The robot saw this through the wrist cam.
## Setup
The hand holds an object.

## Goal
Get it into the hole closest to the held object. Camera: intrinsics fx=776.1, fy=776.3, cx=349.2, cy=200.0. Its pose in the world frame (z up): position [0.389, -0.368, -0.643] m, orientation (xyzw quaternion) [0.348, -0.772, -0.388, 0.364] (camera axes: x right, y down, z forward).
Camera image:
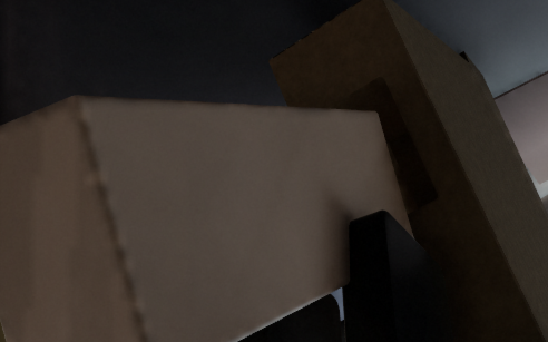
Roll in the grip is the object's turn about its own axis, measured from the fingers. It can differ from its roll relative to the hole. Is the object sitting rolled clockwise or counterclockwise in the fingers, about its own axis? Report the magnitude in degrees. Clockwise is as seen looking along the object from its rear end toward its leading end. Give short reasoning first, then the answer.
Across its leading end, its midline runs from (339, 123) to (378, 258)
Square in the fingers, that would run from (336, 124) to (382, 257)
So it's rolled about 3° clockwise
=> clockwise, 3°
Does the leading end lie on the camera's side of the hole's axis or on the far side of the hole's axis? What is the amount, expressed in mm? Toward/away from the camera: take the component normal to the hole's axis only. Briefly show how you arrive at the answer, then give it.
Leading end at (359, 190), hole at (374, 155)
Gap along the axis ≈ 6.5 mm
Pushed straight in, it lands at (373, 193)
Its miss has a component of 9.0 px towards the camera
Scale that way ≈ 5.03 px/mm
Offset = 9.0 / 5.03 = 1.8 mm
=> camera's side, 1.8 mm
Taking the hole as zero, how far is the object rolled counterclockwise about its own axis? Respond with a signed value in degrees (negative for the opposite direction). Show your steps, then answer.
Across its leading end, its midline runs from (339, 123) to (378, 258)
Matched to the hole, that would run from (327, 128) to (391, 254)
So it's rolled about 12° clockwise
=> -12
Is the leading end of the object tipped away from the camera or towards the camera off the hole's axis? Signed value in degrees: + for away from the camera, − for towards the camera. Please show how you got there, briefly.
Leading end at (359, 190)
50 mm back along its center line: (205, 224)
If it were straight, that would be at (182, 156)
The difference has a component of 34.6 px towards the camera
At about 7.16 px/mm, that's 34.6 / 7.16 = 4.8 mm
Its rear end leans asin(4.8 / 50) = 6° that way, so its leading end points away from the camera
=> +6
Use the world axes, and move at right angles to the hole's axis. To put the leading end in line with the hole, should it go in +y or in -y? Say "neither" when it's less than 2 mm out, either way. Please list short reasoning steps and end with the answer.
Move down in the image ≈ -6.8 mm, along [-0.16, 0.66, 0.74]
Move away from the camera ≈ 1.8 mm, along [0.14, 0.75, -0.64]
y: -6.8 × 0.66 + 1.8 × 0.75 = -3.1 mm
=> -y
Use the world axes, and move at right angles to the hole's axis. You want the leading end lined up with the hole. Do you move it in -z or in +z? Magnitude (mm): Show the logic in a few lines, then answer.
Move down in the image ≈ -6.8 mm, along [-0.16, 0.66, 0.74]
Move away from the camera ≈ 1.8 mm, along [0.14, 0.75, -0.64]
z: -6.8 × 0.74 + 1.8 × -0.64 = -6.2 mm
=> -z, 6.2 mm
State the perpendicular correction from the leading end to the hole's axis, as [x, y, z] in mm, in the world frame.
[1.4, -3.1, -6.2]
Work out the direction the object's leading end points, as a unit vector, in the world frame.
[-0.93, -0.02, -0.37]
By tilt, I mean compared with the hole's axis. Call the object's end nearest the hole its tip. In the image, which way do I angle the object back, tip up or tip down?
Tip down
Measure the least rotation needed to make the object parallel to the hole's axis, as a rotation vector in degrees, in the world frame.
[0, 10, -1]
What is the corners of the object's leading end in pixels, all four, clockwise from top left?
(302, 135), (377, 110), (418, 248), (341, 268)
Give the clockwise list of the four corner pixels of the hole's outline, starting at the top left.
(314, 115), (382, 74), (439, 197), (366, 235)
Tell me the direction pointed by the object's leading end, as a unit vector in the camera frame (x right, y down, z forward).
[0.36, -0.09, 0.93]
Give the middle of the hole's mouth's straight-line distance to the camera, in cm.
14.2 cm
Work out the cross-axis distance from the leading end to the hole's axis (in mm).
7.1 mm
